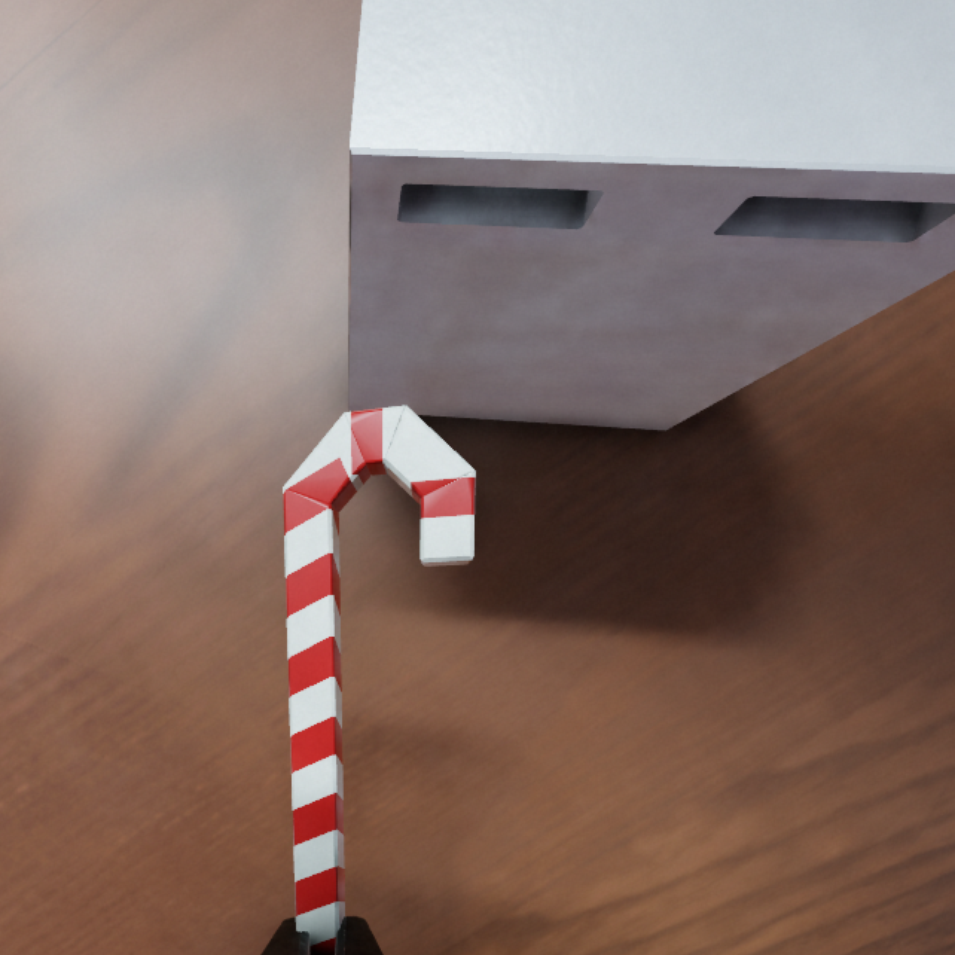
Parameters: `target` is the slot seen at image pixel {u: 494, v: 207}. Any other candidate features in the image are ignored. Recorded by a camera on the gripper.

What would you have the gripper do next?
Tilt the grasped object's tail end 7° left, pivoting on its leading end. Roll it 9° clockwise, as seen from its tail end. Shift the grasped object 12.1 mm right and 11.5 mm farther from the camera. Then slide it straight in.
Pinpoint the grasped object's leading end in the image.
[377, 416]
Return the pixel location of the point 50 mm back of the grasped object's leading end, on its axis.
[378, 787]
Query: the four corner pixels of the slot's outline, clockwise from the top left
[401, 183], [605, 190], [581, 229], [396, 222]
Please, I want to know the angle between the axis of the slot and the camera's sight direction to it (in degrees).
60°
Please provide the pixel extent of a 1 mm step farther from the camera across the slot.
5.0
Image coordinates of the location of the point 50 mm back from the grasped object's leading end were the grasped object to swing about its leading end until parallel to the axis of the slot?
[338, 782]
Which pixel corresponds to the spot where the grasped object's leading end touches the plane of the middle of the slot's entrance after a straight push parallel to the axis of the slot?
[405, 145]
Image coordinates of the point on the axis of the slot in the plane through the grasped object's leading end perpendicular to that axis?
[463, 444]
